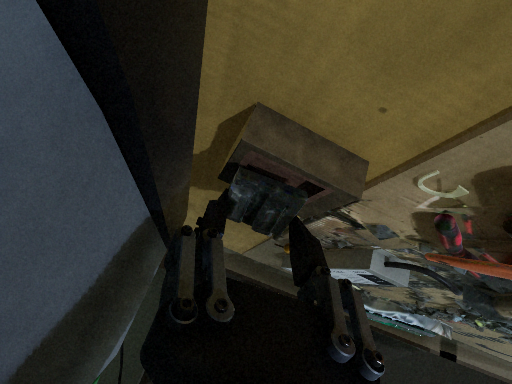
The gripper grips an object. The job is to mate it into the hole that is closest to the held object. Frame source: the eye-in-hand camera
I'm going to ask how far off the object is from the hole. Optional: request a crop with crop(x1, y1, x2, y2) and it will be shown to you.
crop(190, 100, 360, 270)
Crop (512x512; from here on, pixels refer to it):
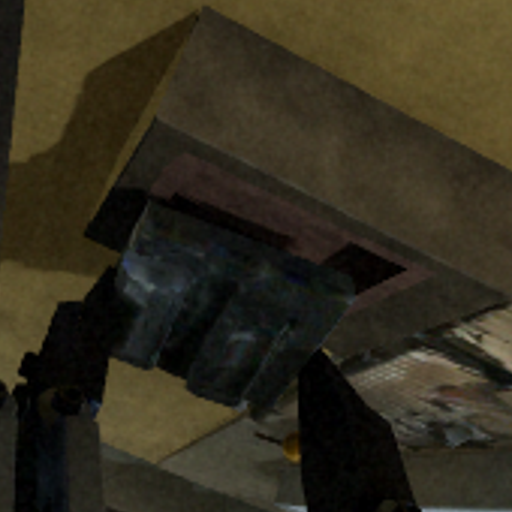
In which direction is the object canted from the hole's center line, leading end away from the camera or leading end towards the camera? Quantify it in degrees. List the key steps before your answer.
If it were straight, the object would be seen about 69° from end-on
It's seen about 40° from end-on
Its rear end leans 69 - 40 = 29° towards the camera, so its leading end points away from the camera
Answer: 29° away
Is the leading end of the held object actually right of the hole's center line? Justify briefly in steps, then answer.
Leading end at (214, 296), hole at (267, 248)
Gap along the axis ≈ 13.9 mm
Pushed straight in, it lands at (232, 248)
Its miss has a component of 33.1 px left
Scale that way ≈ 3.94 px/mm
Offset = 33.1 / 3.94 = 8.4 mm
Answer: No
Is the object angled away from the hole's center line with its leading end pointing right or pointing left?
Left
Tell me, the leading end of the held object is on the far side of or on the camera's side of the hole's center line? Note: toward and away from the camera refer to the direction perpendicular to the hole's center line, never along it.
Far side
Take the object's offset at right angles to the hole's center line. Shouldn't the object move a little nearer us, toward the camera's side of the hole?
Yes
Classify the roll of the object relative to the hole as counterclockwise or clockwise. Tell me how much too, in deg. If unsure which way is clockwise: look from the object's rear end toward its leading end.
1° counterclockwise
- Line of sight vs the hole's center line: 65°
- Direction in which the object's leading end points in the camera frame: [0.05, -0.63, 0.78]
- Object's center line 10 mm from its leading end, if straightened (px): (201, 331)
